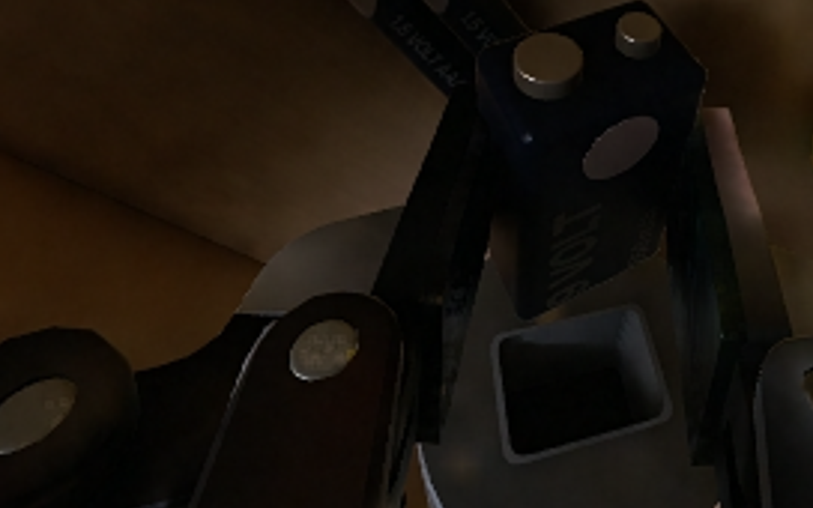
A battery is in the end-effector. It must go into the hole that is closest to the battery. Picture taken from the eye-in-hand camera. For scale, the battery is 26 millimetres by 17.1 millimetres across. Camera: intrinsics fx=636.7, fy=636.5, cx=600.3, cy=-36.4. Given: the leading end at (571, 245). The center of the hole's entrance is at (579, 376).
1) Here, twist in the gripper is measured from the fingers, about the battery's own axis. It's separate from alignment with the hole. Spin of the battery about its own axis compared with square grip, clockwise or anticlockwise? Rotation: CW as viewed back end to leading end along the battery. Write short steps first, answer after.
Across its leading end, its midline runs from (499, 280) to (635, 214)
Square in the fingers, that would run from (494, 239) to (647, 251)
So it's rolled about 31° anticlockwise
=> anticlockwise
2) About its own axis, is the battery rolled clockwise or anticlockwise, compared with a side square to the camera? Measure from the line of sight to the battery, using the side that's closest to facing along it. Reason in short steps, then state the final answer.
Across its leading end, its midline runs from (499, 280) to (635, 214)
Square to the camera, that would run from (495, 236) to (647, 254)
So it's rolled about 34° anticlockwise
=> anticlockwise
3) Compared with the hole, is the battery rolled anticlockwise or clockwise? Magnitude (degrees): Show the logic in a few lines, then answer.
Across its leading end, its midline runs from (499, 280) to (635, 214)
Matched to the hole, that would run from (494, 261) to (643, 230)
So it's rolled about 14° anticlockwise
=> anticlockwise, 14°
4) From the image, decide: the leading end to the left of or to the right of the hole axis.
left
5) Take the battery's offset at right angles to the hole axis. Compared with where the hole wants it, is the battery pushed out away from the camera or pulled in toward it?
Pushed out
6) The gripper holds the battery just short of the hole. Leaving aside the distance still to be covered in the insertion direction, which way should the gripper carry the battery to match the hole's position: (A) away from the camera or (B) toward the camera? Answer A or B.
B
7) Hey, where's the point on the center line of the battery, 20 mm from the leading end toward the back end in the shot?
(579, 175)
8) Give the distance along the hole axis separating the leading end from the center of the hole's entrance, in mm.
29.6 mm
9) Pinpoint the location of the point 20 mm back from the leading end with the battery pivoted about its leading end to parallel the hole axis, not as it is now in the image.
(581, 175)
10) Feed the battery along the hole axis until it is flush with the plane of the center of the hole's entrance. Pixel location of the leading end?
(559, 324)
